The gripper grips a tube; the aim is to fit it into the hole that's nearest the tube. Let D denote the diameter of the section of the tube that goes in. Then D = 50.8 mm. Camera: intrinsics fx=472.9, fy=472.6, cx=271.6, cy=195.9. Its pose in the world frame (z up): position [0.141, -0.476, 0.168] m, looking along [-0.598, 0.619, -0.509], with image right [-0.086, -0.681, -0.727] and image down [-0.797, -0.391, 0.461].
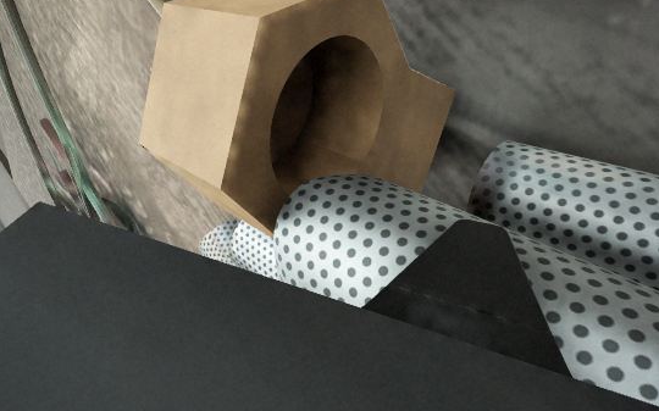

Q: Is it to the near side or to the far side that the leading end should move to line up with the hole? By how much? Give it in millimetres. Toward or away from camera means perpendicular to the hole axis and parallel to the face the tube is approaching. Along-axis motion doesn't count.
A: near side, 14.0 mm

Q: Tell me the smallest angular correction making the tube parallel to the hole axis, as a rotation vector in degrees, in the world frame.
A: [1, 0, 1]

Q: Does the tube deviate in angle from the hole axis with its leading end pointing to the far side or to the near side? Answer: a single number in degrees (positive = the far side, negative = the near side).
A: 0

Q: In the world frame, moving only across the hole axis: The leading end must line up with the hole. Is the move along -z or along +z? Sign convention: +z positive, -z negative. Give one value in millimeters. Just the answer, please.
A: -12.9

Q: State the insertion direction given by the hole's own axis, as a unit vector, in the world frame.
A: [-0.06, 1.00, 0.00]
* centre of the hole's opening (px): (332, 123)
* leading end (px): (319, 233)
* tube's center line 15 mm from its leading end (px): (353, 252)
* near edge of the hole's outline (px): (280, 92)
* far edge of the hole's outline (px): (371, 147)
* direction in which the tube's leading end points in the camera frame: [-0.67, -0.36, 0.65]
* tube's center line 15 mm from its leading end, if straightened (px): (353, 252)
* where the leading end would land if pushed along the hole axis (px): (312, 230)
